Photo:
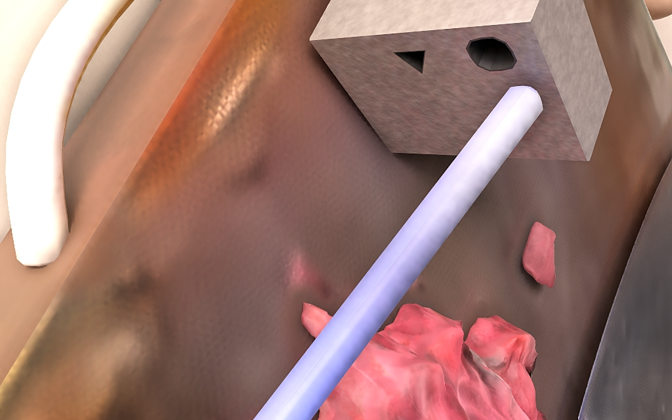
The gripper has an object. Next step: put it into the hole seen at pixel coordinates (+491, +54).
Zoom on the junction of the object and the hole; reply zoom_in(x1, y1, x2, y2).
zoom_in(380, 0, 630, 250)
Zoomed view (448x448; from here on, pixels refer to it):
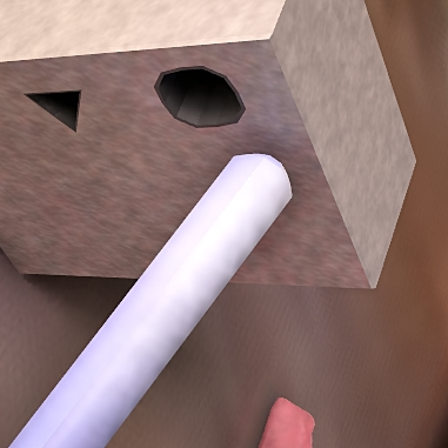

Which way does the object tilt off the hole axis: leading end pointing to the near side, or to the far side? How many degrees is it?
0°

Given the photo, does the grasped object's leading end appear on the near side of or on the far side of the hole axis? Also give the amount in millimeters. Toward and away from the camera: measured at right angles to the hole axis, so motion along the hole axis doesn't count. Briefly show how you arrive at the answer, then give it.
Leading end at (266, 172), hole at (199, 97)
Gap along the axis ≈ 3.0 mm
Pushed straight in, it lands at (274, 150)
Its miss has a component of 25.4 px to the far side
Scale that way ≈ 6.05 px/mm
Offset = 25.4 / 6.05 = 4.2 mm
Answer: far side, 4.2 mm

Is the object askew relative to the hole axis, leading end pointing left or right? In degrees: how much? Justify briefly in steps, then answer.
Leading end at (266, 172)
30 mm back along its center line: (109, 378)
If it were straight, that would be at (175, 413)
The difference has a component of 74.1 px left
At about 10.46 px/mm, that's 74.1 / 10.46 = 7.1 mm
Its back end leans asin(7.1 / 30) = 14° that way, so its leading end points right
Answer: right, 14°

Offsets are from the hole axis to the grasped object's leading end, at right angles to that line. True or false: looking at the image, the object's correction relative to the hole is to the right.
False
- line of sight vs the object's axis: 54°
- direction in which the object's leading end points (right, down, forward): [0.60, -0.73, 0.33]
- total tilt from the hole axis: 14°
